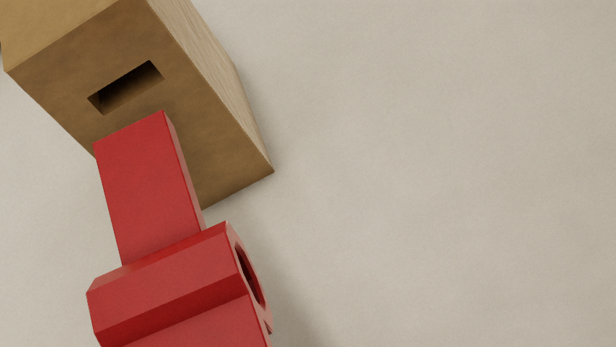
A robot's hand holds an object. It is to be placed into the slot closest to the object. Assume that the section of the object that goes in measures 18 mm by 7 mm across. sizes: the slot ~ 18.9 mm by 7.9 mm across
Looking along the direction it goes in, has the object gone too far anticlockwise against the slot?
No

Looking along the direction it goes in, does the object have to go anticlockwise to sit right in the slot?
Yes

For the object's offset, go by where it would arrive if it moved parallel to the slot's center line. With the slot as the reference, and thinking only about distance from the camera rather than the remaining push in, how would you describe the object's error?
Closer to the camera than the target

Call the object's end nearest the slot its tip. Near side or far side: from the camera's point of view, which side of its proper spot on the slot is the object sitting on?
Near side

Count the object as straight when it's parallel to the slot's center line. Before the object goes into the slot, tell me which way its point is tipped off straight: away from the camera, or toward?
Toward

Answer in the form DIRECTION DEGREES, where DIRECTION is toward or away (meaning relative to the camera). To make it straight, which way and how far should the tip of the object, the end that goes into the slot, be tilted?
away 5

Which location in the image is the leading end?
(132, 134)

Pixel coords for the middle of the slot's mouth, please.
(125, 88)

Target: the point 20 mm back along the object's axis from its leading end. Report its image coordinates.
(152, 203)

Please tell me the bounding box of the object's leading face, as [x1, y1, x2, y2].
[91, 108, 174, 158]

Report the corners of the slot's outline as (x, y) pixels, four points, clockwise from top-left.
(86, 98), (149, 59), (165, 79), (103, 116)

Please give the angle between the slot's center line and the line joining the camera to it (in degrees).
41

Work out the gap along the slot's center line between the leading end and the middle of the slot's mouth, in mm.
23.5

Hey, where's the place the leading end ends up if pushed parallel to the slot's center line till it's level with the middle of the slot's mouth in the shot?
(117, 68)

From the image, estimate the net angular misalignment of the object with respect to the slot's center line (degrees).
6
